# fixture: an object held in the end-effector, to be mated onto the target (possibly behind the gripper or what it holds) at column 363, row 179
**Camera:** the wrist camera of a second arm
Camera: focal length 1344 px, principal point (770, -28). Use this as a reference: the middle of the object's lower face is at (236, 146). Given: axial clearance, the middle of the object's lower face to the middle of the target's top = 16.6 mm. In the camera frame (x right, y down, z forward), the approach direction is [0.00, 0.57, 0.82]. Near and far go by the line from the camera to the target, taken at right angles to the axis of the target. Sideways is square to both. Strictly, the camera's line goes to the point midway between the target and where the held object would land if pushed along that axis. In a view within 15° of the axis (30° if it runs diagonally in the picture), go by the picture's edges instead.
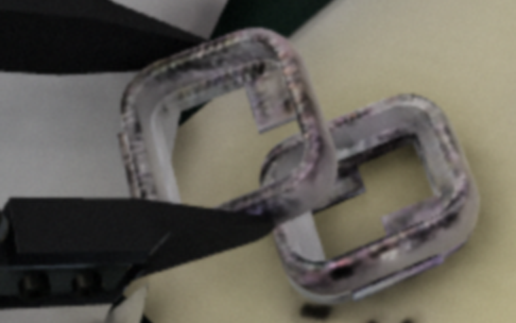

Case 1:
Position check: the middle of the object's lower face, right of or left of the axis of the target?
Left

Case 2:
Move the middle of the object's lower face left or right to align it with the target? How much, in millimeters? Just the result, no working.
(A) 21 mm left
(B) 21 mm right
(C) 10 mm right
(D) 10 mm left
B

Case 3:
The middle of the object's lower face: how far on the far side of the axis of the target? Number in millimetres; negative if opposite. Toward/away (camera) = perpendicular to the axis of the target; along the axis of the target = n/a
17

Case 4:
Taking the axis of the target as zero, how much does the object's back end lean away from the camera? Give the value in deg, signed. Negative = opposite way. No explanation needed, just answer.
0
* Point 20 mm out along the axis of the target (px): (342, 142)
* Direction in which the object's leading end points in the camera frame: [0.02, 0.56, 0.83]
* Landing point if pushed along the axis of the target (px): (257, 177)
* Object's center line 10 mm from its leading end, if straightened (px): (222, 126)
